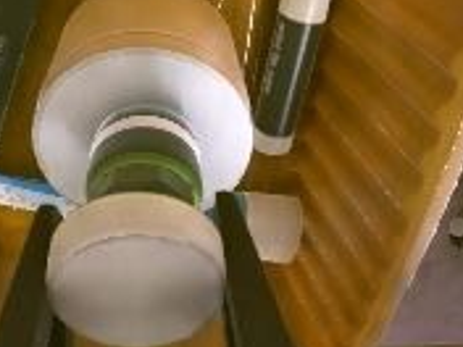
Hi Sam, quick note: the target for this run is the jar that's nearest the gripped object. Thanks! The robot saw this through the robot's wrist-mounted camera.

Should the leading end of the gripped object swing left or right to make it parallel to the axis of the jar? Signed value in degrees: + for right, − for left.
+2
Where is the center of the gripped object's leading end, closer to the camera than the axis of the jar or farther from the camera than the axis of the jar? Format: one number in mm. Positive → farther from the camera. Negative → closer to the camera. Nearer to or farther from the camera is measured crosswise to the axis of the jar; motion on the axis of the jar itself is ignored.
-16.5
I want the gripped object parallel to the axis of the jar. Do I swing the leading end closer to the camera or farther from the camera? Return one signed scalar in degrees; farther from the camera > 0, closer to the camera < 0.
-2
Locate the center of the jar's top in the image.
[142, 222]
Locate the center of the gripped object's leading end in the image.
[136, 258]
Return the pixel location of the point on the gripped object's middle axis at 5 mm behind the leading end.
[136, 277]
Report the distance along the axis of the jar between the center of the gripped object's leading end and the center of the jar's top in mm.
28.2 mm
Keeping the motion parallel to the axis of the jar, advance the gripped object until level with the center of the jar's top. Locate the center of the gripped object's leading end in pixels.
[142, 166]
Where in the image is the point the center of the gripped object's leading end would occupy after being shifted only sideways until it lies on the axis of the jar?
[136, 314]
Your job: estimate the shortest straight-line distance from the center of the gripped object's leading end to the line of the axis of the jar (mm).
16.5
